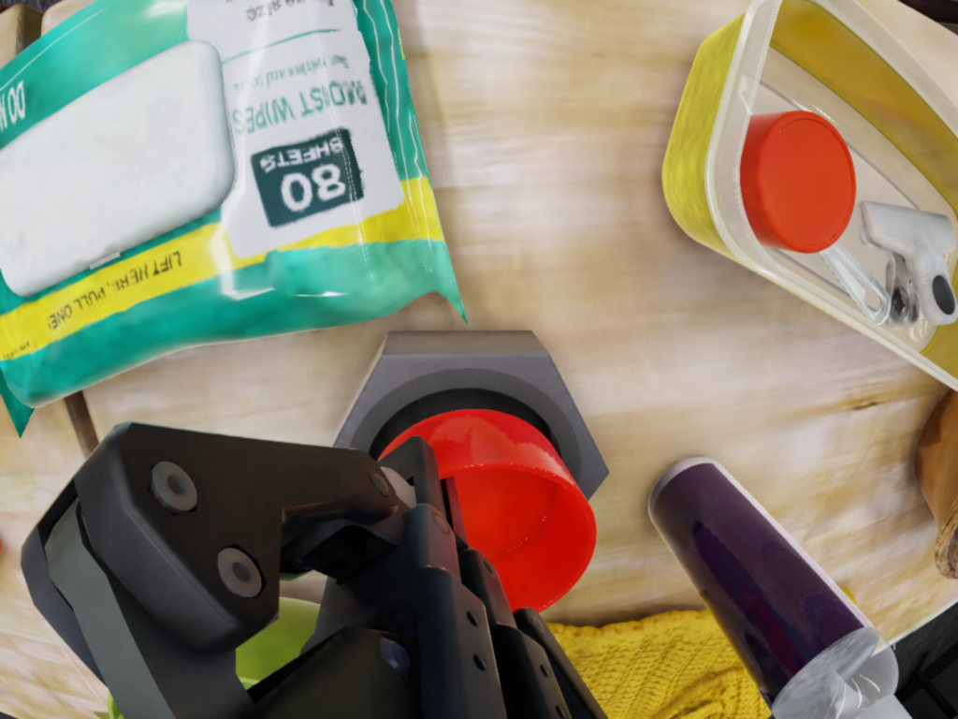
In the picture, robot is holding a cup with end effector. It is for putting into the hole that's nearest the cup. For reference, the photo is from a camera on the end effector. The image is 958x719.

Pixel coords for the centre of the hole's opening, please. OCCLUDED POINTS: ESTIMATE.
(464, 480)
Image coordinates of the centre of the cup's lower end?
(466, 493)
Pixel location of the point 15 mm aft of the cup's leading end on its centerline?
(472, 520)
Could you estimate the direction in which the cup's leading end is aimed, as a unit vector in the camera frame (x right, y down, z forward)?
[-0.17, -0.37, 0.91]
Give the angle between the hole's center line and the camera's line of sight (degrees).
32°
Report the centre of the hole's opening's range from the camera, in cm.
19.5 cm
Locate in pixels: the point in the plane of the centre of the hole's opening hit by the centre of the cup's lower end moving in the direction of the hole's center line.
(463, 473)
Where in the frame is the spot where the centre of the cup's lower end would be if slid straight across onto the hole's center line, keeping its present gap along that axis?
(467, 501)
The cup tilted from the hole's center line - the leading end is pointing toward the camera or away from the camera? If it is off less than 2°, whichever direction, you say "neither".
toward
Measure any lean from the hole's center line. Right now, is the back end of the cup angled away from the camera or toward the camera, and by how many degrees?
Away from the camera, 4 degrees
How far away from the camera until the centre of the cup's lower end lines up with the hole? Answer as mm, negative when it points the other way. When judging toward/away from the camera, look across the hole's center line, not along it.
3.5
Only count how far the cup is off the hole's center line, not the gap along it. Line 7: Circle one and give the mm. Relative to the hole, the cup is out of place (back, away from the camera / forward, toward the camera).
Forward, toward the camera, 3.5 mm
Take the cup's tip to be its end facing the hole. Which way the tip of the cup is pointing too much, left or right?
It points too much to the left.
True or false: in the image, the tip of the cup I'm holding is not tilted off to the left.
False
